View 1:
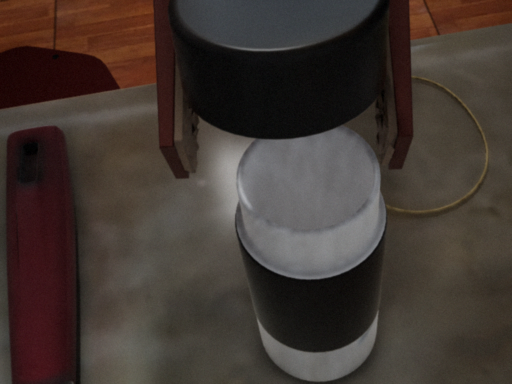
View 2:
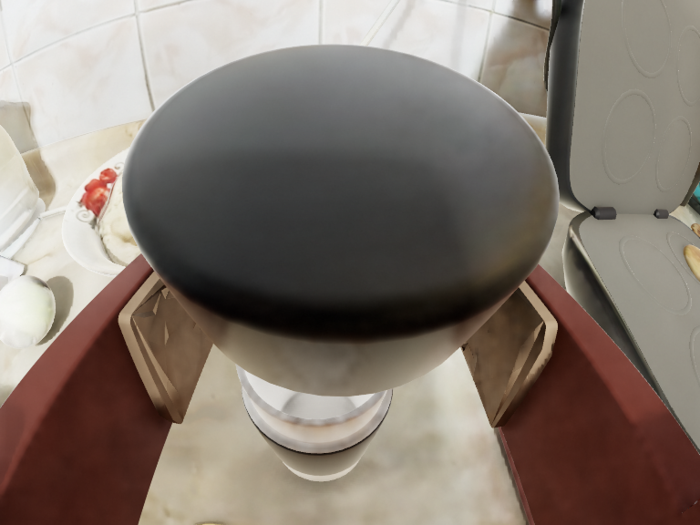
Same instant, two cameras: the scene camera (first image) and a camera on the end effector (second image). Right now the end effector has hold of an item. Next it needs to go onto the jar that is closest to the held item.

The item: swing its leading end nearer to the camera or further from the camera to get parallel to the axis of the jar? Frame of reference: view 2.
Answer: nearer

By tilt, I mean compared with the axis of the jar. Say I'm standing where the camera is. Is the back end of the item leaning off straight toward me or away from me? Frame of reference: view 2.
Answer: Toward

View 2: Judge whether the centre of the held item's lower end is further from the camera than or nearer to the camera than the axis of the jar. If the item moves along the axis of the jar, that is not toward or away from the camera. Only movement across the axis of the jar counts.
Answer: nearer

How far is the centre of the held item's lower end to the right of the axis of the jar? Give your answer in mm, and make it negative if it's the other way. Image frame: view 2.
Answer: 5

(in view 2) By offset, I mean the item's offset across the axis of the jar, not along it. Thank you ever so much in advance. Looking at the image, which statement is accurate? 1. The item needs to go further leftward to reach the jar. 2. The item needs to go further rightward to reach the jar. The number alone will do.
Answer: 1
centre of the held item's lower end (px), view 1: (283, 74)
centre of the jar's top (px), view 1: (307, 172)
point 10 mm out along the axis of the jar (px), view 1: (306, 151)
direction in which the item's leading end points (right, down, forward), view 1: [0.09, 0.71, 0.70]
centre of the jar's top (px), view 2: (314, 345)
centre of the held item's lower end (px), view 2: (338, 235)
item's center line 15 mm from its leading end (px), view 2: (342, 160)
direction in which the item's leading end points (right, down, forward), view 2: [-0.06, 0.56, 0.83]
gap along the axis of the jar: 39 mm
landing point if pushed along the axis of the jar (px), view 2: (334, 352)
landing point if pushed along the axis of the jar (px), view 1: (290, 168)

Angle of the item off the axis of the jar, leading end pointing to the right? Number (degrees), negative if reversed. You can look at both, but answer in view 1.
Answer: 0.1

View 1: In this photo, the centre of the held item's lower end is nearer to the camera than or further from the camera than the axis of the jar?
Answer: further
